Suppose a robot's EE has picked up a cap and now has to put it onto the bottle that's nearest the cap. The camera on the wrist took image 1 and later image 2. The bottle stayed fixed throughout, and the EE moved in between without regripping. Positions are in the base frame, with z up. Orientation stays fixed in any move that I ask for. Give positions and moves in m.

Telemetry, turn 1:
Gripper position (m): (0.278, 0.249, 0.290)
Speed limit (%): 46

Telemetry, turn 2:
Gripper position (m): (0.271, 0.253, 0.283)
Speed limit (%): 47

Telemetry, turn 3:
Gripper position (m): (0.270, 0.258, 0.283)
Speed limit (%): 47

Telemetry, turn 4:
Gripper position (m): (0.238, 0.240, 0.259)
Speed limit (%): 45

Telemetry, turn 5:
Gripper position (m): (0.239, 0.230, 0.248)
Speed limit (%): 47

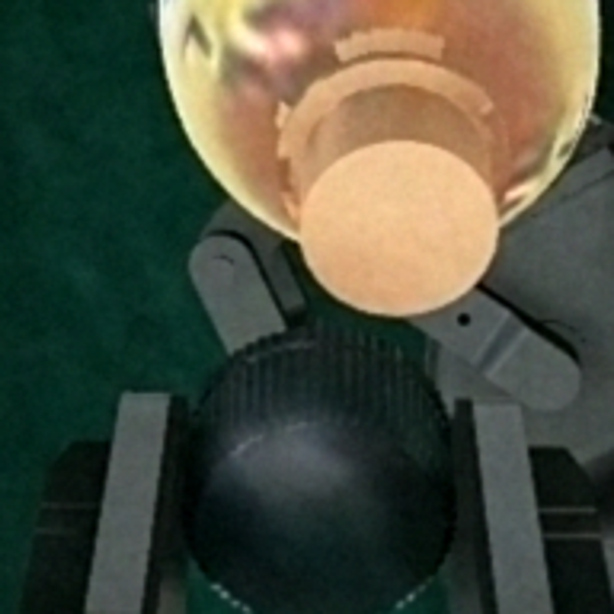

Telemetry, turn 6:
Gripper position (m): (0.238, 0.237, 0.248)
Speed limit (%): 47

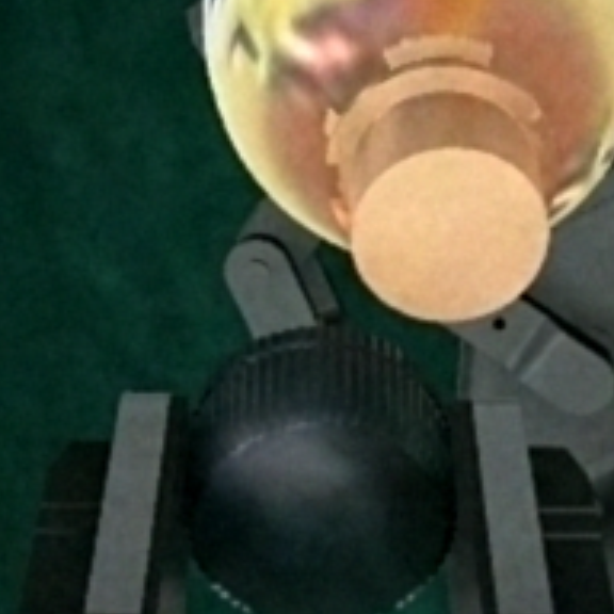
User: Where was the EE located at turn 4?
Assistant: (0.238, 0.240, 0.259)

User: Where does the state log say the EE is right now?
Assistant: (0.238, 0.237, 0.248)

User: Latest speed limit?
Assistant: 47%
